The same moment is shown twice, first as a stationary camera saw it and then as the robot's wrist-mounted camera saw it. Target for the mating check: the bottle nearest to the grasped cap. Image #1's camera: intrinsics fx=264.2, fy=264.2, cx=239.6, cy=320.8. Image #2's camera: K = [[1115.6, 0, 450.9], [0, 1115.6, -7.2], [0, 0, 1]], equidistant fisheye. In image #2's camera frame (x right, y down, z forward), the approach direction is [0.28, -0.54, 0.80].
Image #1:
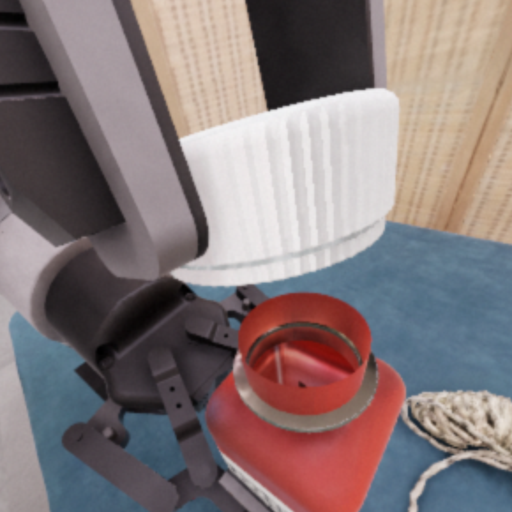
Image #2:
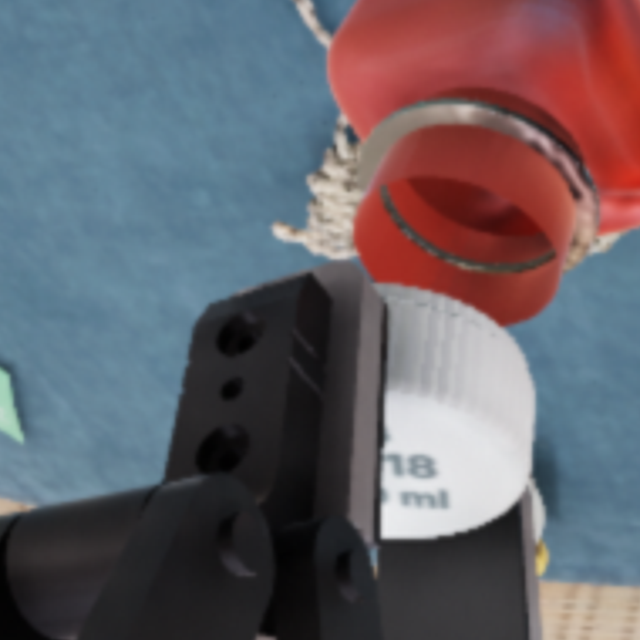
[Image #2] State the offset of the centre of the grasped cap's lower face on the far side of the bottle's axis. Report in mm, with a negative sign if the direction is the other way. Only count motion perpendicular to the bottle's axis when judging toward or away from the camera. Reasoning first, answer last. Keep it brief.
Image #2: leading end at x=389, y=369, bottle at x=475, y=203
Image #1: leading end at x=268, y=240, bottle at x=301, y=361
Let g be the gap along the axis, d the offset away from image #2's camera, and s the offset to the right in image #2
s ≈ -2.7 mm
In image #2 it looks 26.4 mm out along the axis: 0.73 g + 0.69 d + 0.01 s = 26.4
In image #1 it looks -5.6 mm across the axis (right is positive): 0.96 d - 0.27 s = -5.6
Solving: g = 42.4 mm, d = -6.6 mm
Answer: -6.6
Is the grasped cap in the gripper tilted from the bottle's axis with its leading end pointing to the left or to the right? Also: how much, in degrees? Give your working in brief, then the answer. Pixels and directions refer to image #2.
Leading end at x=389, y=369
10 mm back along its center line: x=380, y=427
If it were straight, that would be at x=366, y=424
The difference has a component of 14.4 px to the right
At about 7.45 px/mm, that's 14.4 / 7.45 = 1.9 mm
Its back end leans asin(1.9 / 10) = 11° that way, so its leading end points to the left
Answer: 11° left
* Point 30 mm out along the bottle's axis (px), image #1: x=299, y=280
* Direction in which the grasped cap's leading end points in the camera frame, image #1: [0.23, 0.83, 0.51]
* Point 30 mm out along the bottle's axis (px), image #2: x=423, y=335
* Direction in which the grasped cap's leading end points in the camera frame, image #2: [0.08, -0.57, 0.82]
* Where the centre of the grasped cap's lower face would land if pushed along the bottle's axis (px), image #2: x=470, y=172
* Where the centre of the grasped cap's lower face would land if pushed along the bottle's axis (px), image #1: x=282, y=372
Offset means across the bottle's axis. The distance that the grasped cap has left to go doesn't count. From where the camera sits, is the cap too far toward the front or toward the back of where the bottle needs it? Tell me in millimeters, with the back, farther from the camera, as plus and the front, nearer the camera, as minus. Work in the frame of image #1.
-4.0 mm
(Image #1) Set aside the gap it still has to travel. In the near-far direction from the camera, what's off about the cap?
It's too near the camera.
